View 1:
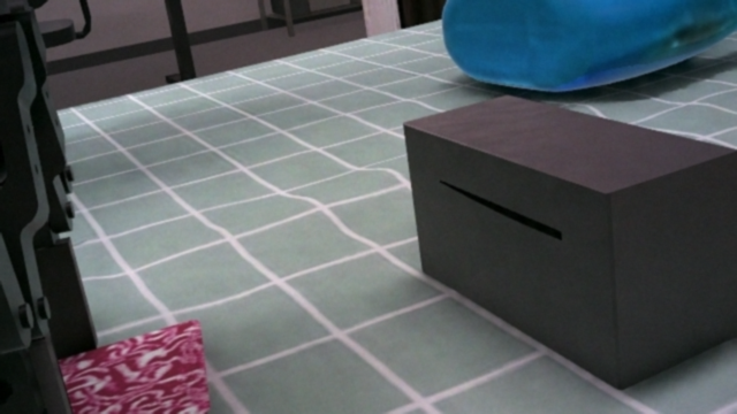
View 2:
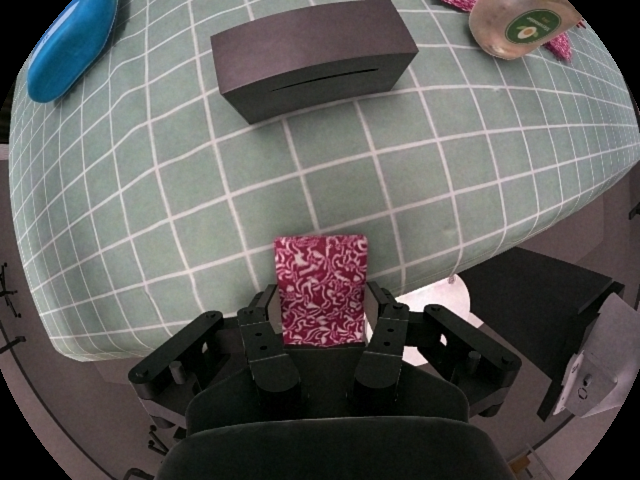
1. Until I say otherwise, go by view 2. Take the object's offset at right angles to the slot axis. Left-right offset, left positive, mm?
26.1 mm
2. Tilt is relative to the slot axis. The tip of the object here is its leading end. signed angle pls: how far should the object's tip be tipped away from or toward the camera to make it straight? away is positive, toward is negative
+4.0°
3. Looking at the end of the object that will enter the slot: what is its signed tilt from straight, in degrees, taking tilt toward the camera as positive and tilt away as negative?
4.0°
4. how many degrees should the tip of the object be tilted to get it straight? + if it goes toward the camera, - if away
-4.0°
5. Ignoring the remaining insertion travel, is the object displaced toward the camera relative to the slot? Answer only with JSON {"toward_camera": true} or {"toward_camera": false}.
{"toward_camera": false}
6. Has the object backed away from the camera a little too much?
Yes
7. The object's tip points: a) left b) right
b
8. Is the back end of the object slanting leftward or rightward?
It slants leftward.
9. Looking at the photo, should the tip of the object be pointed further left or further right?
It should be pointed further left.
